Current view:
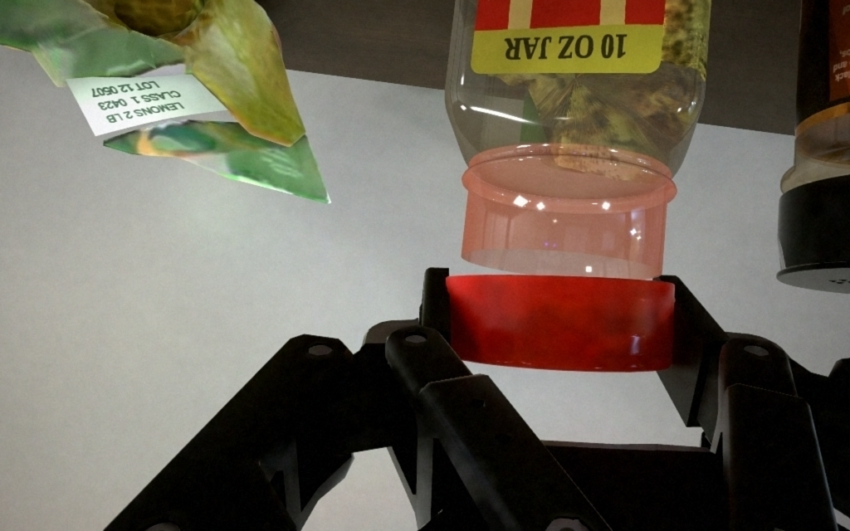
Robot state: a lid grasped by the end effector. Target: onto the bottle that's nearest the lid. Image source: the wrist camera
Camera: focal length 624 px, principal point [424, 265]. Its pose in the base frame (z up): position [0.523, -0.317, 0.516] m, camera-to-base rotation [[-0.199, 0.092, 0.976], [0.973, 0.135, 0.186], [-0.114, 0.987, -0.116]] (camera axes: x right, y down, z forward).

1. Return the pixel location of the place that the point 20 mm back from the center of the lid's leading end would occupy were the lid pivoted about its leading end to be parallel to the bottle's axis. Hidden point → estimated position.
[548, 361]
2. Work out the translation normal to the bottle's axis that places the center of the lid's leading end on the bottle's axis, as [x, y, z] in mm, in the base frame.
[-2.6, -1.0, 0.0]
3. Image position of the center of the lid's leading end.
[556, 280]
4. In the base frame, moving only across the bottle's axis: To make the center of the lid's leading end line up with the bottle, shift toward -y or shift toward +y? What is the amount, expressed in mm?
-y, 1.0 mm
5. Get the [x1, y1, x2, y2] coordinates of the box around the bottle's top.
[461, 161, 676, 216]
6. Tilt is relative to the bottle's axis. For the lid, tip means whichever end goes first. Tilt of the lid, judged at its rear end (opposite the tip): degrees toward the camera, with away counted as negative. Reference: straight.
-4.1°
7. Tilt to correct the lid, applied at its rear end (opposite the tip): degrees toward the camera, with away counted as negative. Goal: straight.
4.1°
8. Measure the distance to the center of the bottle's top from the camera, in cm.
16.1 cm
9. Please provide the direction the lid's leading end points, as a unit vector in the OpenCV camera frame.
[0.04, -1.00, 0.06]
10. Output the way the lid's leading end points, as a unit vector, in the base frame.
[-0.04, -0.09, -1.00]
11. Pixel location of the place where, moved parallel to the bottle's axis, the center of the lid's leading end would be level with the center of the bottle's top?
[563, 195]
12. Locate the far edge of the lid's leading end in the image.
[555, 284]
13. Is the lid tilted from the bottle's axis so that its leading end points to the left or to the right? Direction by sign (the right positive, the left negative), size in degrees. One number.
-3.6
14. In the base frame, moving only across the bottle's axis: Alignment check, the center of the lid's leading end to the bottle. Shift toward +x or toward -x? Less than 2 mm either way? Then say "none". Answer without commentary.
-x
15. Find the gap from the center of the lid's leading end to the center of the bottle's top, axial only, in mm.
21.9 mm
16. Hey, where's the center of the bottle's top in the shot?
[564, 192]
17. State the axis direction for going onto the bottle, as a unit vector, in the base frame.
[0.00, 0.00, -1.00]
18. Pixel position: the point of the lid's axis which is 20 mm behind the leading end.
[553, 361]
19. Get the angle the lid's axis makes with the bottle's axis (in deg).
5.5°
